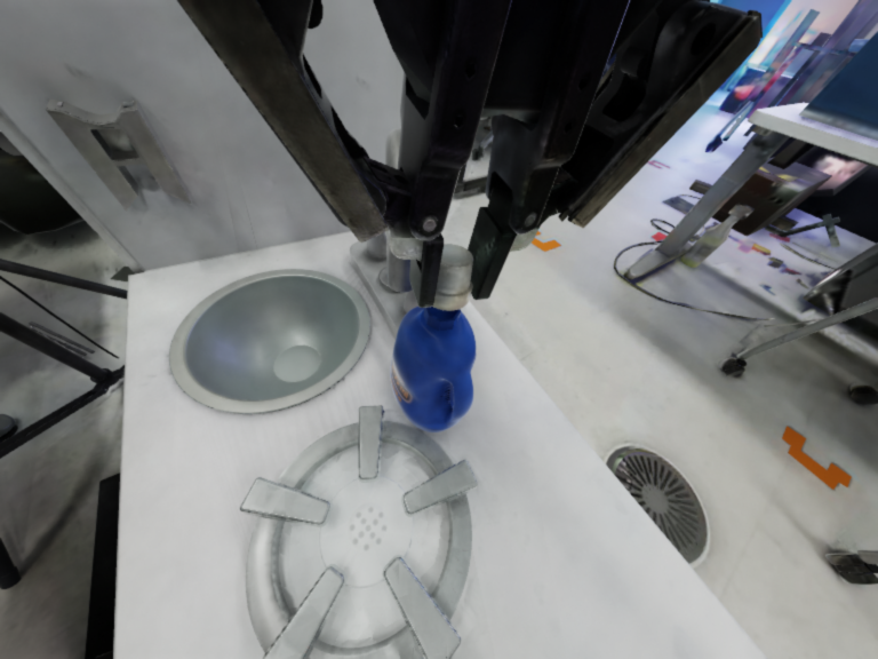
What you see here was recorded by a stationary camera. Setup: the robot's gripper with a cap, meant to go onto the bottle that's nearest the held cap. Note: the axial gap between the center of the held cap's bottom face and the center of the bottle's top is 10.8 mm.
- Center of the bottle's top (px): (443, 307)
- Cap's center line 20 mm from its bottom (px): (452, 261)
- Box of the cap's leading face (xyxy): [421, 279, 469, 311]
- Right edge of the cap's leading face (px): (469, 299)
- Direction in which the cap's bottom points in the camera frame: [-0.13, 0.67, 0.73]
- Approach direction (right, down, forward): [-0.13, 0.61, 0.78]
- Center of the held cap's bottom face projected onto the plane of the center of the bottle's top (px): (442, 308)
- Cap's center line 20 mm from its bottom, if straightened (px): (452, 263)

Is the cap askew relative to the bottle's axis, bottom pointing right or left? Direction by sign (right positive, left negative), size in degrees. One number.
1

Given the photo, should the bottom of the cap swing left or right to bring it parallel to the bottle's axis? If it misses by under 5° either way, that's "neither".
neither

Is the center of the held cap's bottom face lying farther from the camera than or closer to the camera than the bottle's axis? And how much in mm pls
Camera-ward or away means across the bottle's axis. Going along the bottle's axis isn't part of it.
Closer, 0.6 mm

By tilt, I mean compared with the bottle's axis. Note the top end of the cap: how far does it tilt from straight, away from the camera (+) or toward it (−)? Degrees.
4°

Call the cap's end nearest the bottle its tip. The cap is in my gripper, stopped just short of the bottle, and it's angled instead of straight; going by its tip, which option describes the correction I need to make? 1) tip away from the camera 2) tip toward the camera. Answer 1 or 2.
1
